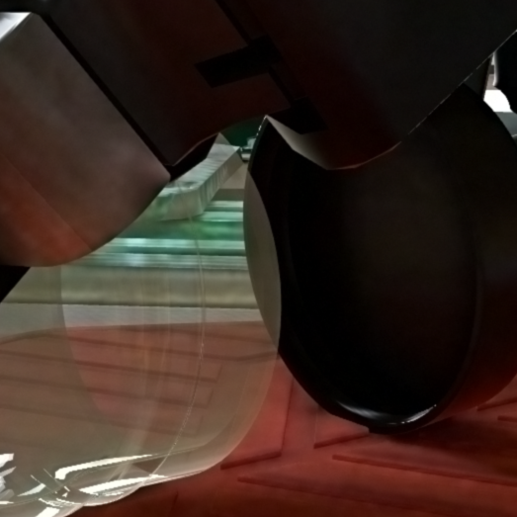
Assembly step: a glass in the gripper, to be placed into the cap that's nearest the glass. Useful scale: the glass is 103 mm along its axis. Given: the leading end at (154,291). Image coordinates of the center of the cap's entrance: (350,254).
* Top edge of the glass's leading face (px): (131,106)
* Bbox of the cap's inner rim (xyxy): [246, 76, 476, 427]
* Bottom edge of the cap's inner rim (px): (386,428)
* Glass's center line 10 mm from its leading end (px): (80,296)
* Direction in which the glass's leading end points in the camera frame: [0.62, -0.06, 0.78]
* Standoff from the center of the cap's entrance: 30.1 mm
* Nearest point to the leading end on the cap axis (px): (155,295)
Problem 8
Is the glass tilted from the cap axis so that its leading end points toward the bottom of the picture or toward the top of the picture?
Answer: Down
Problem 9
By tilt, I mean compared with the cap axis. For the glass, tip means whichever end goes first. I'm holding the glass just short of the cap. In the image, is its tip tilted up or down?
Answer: Down
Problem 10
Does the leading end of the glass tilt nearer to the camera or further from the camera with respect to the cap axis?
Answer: Further
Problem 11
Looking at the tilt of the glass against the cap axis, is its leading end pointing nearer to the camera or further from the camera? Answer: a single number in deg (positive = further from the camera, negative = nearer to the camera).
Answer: 7
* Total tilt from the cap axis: 10°
